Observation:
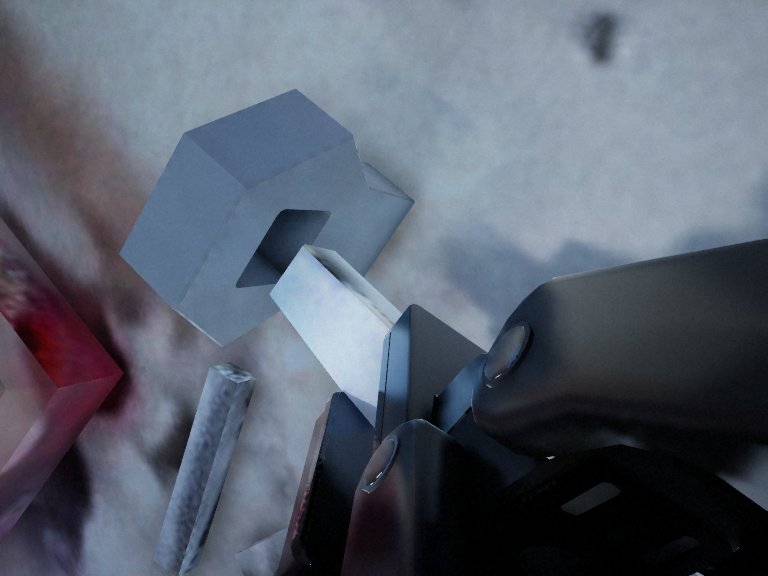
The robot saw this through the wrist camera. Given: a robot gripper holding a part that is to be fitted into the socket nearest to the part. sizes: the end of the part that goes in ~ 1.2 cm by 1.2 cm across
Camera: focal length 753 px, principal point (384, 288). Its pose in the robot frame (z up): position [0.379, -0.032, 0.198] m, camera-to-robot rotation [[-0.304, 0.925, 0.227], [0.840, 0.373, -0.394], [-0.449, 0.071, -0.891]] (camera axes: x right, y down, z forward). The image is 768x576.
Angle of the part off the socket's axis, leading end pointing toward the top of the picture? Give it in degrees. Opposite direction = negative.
5.0
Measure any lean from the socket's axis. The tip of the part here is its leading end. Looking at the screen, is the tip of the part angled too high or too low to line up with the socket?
Too high
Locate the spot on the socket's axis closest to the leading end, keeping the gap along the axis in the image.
(310, 271)
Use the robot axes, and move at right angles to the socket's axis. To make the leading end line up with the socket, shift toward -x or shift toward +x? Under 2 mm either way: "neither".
neither
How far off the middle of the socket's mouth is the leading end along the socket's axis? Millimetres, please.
7 mm
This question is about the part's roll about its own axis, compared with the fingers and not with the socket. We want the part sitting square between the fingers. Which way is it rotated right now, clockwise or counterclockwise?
Right now it's rotated clockwise, by 5.5°.
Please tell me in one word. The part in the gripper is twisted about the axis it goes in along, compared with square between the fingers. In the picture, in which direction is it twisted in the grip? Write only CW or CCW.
CW
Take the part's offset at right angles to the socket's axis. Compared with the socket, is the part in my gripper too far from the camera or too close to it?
It's too close to the camera.
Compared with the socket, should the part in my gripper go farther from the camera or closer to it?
It should go farther from the camera.
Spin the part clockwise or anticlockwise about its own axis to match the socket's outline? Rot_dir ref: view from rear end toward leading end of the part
anticlockwise
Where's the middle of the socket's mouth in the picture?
(284, 248)
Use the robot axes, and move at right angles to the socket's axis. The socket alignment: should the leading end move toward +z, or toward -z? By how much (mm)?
-z, 3 mm
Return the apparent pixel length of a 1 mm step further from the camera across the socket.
2.4
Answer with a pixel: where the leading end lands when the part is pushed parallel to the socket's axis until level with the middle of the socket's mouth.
(275, 246)
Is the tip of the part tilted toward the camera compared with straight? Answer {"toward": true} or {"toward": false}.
{"toward": false}
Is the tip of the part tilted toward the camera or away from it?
away
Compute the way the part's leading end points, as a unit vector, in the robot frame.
[-0.34, -0.93, -0.09]
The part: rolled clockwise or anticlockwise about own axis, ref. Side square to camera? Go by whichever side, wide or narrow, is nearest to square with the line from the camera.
anticlockwise
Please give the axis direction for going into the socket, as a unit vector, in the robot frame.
[-0.29, -0.96, 0.00]
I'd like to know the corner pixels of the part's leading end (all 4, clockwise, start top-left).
(301, 242), (338, 251), (301, 295), (263, 291)
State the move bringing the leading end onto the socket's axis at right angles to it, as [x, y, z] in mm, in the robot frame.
[0.5, -0.1, -3.2]
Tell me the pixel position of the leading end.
(301, 270)
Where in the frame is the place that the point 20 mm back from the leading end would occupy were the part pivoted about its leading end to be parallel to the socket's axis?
(384, 346)
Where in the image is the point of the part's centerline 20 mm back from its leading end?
(375, 352)
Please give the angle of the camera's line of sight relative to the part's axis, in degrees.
63.2 degrees
